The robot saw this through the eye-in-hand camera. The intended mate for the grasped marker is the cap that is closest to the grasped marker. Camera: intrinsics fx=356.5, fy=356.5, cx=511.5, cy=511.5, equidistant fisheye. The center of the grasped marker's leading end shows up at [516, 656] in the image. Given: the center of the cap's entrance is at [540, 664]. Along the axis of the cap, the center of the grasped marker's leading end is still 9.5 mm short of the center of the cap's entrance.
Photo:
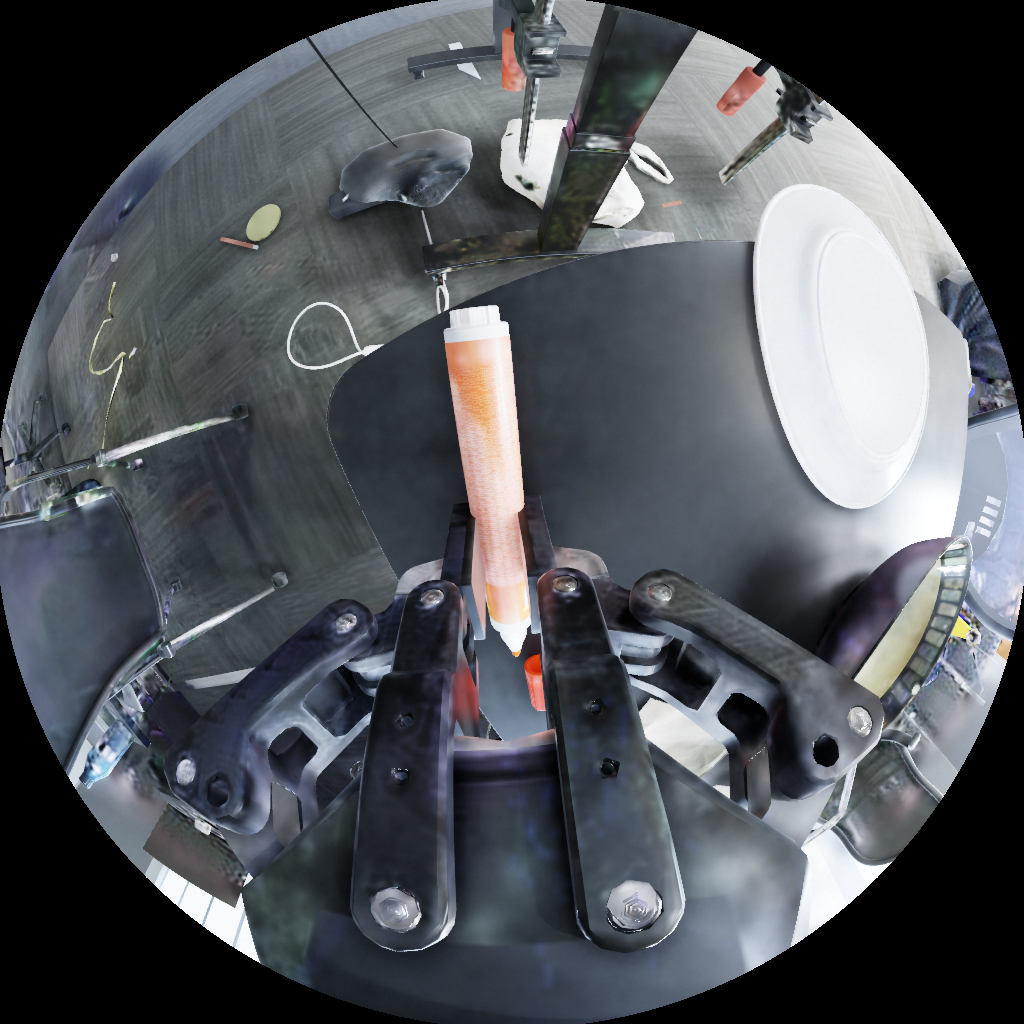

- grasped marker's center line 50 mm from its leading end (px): [505, 569]
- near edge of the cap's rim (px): [541, 672]
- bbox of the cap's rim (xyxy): [527, 656, 552, 672]
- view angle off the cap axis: 47°
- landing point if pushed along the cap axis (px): [518, 671]
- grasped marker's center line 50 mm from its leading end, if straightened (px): [503, 550]

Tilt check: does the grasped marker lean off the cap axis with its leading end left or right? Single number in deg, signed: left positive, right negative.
0

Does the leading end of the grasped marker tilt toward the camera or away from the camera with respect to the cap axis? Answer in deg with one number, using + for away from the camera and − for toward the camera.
14

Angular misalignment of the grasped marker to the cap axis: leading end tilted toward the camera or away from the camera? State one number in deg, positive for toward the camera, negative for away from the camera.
-14

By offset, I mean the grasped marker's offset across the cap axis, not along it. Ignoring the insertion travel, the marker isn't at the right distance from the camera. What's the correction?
Move it farther from the camera.

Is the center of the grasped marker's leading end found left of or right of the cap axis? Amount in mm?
left, 10 mm
